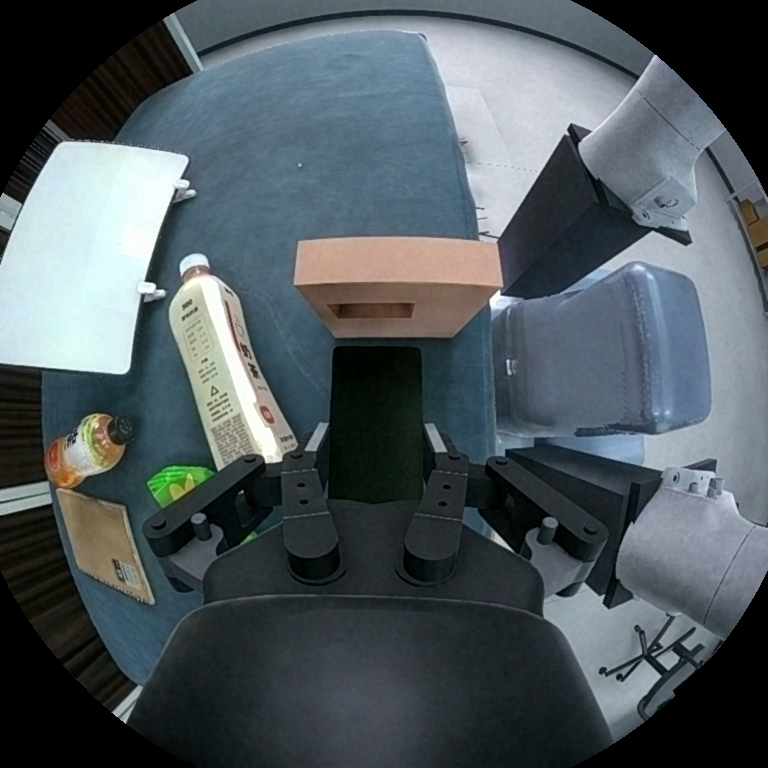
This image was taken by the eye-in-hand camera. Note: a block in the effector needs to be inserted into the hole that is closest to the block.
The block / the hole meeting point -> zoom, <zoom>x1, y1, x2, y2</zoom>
<zoom>220, 200, 540, 520</zoom>
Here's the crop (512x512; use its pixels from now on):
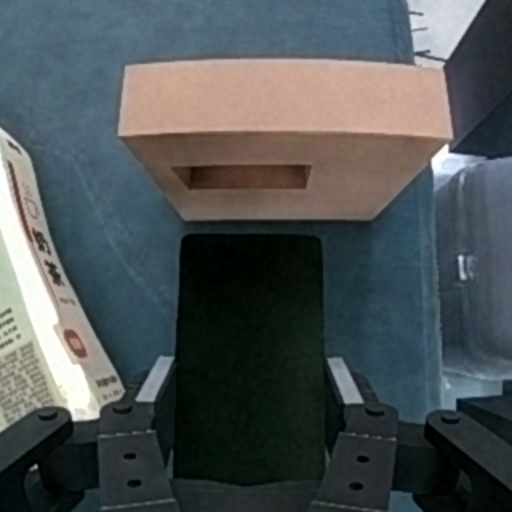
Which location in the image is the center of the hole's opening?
(243, 177)
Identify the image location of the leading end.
(251, 247)
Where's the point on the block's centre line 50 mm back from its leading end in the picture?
(249, 384)
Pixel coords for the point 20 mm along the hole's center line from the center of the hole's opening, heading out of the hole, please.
(242, 228)
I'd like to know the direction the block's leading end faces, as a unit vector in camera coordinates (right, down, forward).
[0.01, -0.96, 0.26]
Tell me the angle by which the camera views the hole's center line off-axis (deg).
72.3°
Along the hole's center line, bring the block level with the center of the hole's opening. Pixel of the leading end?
(251, 176)
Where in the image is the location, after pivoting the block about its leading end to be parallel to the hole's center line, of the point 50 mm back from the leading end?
(251, 384)
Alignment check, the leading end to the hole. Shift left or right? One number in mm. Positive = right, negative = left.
-3.1
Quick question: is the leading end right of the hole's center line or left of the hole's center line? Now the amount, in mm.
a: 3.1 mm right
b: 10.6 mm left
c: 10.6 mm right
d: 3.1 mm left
a
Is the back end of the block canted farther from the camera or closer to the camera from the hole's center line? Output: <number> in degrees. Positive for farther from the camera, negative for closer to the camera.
-11.8
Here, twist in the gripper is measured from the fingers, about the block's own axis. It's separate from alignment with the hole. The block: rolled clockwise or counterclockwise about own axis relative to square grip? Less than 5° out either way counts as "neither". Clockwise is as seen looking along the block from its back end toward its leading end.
neither
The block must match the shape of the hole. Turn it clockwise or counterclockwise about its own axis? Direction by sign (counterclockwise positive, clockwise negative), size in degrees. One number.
2.9
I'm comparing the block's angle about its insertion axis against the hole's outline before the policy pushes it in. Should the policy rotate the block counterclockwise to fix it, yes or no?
Yes.
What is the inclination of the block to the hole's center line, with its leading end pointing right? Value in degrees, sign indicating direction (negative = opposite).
0.8
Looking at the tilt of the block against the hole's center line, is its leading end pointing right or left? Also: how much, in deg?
Right, 0.8°
